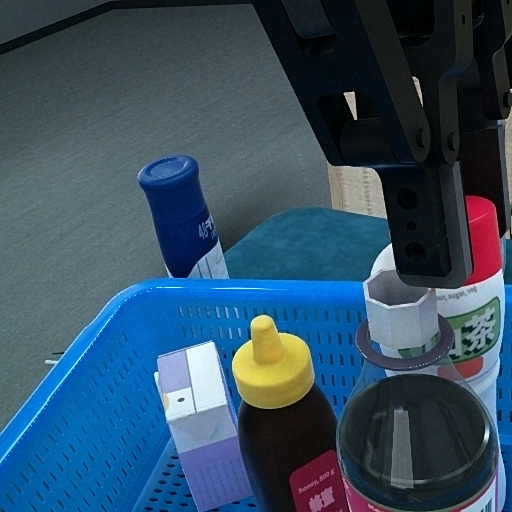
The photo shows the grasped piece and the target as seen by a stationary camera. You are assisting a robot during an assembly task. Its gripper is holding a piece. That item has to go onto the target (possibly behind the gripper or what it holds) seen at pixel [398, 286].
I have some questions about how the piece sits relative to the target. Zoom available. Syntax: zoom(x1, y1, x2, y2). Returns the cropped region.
zoom(262, 170, 512, 420)
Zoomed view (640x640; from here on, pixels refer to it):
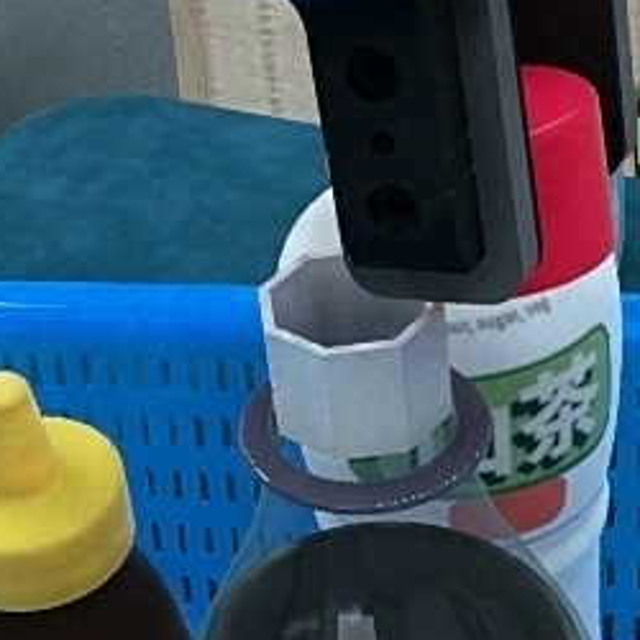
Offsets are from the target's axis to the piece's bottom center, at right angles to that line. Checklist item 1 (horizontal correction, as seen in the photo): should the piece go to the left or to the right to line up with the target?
Left
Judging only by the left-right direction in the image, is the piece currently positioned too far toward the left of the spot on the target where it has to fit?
No
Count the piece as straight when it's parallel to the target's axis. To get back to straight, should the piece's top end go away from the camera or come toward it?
Toward
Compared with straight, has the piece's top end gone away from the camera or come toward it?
Away
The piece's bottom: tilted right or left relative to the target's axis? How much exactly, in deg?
5° right
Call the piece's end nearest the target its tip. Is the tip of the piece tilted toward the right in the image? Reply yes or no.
yes
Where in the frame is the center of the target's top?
(349, 297)
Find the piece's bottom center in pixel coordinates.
(491, 251)
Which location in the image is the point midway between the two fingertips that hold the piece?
(494, 176)
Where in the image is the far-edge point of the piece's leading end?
(485, 206)
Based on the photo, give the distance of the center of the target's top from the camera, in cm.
23.0 cm
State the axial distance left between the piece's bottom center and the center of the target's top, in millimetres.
5.8
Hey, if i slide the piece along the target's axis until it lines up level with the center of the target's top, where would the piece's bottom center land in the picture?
(493, 287)
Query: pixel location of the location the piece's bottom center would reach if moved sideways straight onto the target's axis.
(345, 262)
